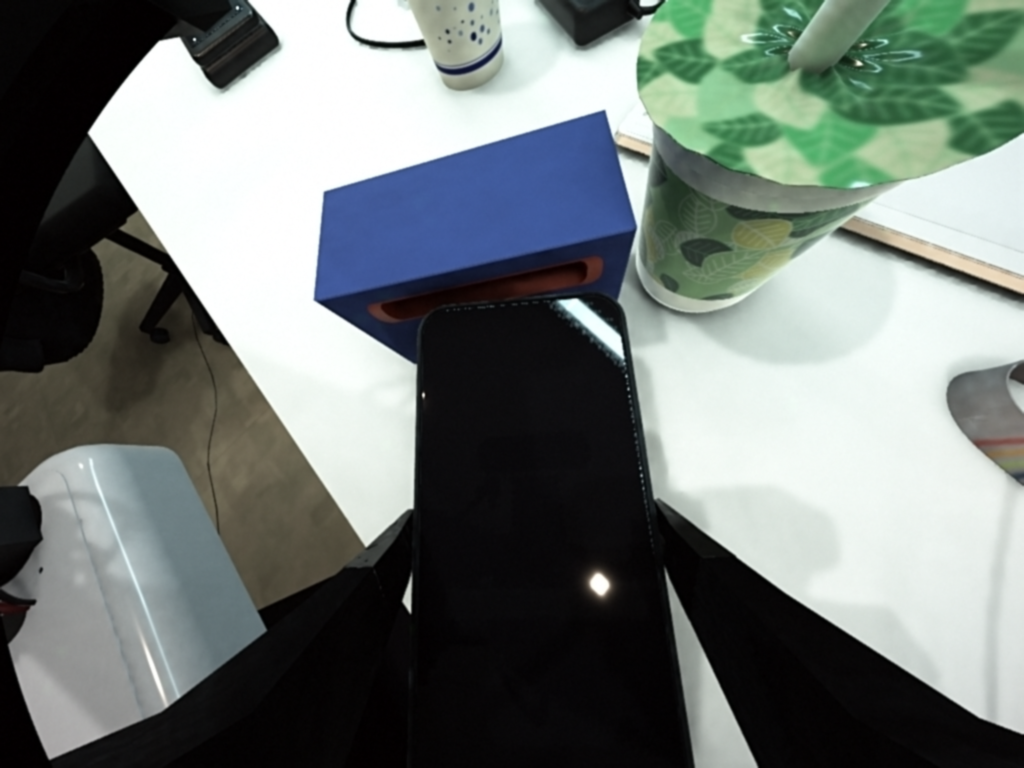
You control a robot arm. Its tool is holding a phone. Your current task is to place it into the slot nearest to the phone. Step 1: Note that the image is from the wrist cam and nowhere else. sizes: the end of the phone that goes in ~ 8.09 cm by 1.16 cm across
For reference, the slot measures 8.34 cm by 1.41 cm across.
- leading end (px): (517, 301)
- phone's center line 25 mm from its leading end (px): (521, 360)
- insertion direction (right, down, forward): [-0.10, -0.95, 0.28]
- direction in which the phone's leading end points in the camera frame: [-0.05, -0.97, 0.24]
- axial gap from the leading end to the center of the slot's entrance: 4 mm
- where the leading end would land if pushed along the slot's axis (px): (516, 293)
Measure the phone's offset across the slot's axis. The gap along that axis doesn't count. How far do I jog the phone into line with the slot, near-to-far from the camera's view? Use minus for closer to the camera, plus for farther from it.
-2 mm
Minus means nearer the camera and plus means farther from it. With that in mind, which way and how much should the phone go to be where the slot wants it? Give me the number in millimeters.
-2 mm
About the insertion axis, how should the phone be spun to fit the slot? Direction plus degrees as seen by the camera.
CCW 5.8°
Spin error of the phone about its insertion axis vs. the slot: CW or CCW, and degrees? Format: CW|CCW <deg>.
CW 5.8
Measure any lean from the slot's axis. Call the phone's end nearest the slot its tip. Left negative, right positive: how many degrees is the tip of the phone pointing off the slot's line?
2.9°
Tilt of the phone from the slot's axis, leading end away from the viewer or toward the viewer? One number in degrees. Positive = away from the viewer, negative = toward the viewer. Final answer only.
-2.6
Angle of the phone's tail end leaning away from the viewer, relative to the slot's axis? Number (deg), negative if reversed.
+2.6
